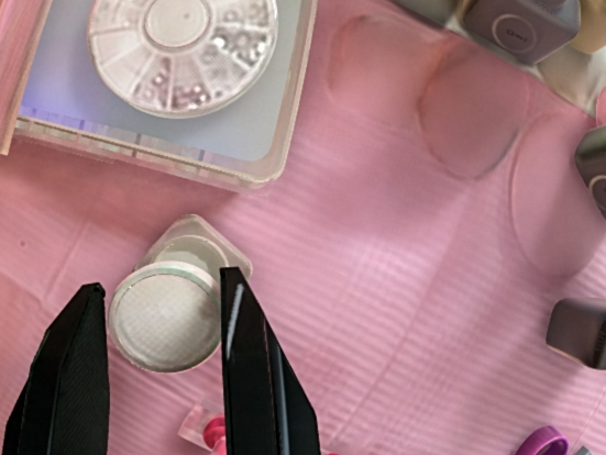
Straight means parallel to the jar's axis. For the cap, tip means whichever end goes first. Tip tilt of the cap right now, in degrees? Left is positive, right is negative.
+5.2°
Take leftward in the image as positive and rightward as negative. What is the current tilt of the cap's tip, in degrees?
5.2°
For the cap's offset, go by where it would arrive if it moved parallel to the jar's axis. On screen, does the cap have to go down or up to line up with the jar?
Up
